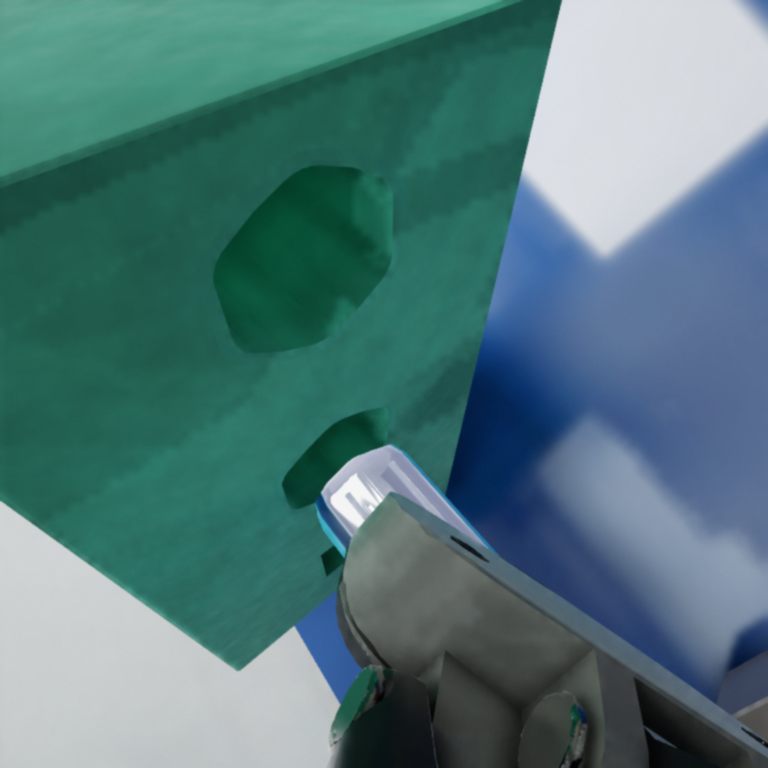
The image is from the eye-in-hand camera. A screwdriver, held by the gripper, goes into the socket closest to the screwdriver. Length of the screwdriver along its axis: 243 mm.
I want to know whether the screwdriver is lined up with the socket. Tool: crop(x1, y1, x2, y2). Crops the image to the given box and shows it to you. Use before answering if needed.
crop(230, 360, 410, 540)
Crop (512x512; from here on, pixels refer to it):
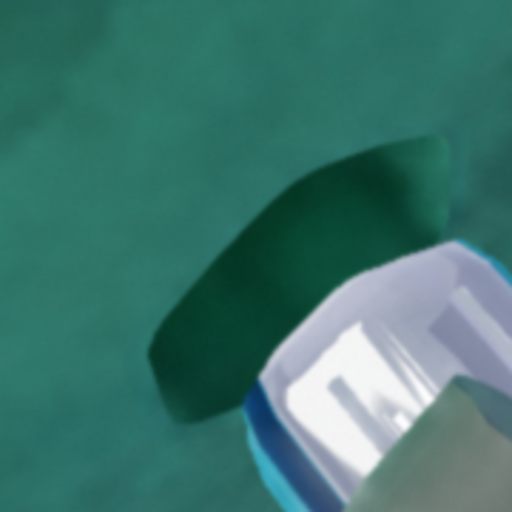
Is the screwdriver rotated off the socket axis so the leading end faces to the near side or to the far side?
near side
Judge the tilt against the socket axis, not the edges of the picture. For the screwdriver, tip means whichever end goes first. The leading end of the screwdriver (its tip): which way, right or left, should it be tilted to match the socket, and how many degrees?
Left, 1.9°
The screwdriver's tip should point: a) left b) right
a
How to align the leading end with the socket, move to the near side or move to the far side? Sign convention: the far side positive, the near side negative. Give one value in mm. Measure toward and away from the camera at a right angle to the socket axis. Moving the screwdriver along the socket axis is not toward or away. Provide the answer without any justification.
0
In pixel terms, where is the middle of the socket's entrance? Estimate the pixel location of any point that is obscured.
(310, 282)
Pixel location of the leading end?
(342, 324)
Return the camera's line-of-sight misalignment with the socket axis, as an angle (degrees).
65.8
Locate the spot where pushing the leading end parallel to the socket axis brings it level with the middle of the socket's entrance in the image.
(306, 283)
